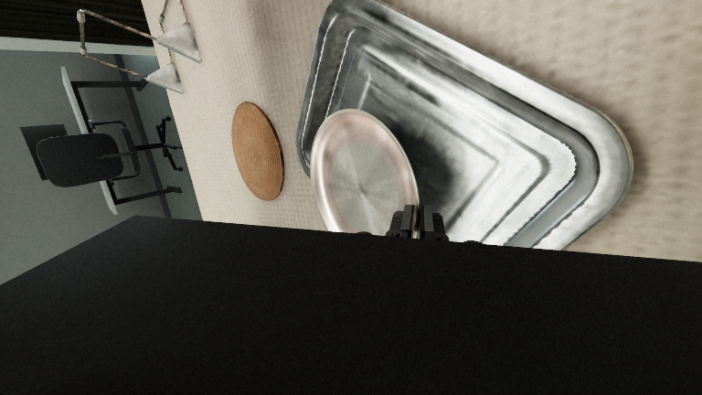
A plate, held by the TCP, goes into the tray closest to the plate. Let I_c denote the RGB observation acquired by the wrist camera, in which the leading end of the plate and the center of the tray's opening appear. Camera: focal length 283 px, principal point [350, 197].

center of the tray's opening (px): [394, 157]
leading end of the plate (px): [361, 191]
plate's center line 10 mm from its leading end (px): [353, 193]
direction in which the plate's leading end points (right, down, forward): [0.77, -0.25, 0.59]
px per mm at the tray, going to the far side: 0.9
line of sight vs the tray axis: 38 deg
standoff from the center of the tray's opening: 18 mm
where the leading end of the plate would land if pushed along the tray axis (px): [374, 186]
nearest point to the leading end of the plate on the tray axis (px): [381, 161]
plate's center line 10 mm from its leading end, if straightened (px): [354, 194]
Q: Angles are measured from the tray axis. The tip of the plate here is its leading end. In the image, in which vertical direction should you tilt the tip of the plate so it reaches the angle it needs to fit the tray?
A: Up
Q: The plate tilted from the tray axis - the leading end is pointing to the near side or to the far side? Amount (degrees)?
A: near side, 5 deg
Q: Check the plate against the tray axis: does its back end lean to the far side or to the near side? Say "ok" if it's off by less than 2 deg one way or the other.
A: far side
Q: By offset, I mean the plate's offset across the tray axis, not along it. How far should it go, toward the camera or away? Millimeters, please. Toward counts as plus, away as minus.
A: +32 mm
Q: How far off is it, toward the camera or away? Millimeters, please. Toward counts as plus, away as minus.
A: -32 mm
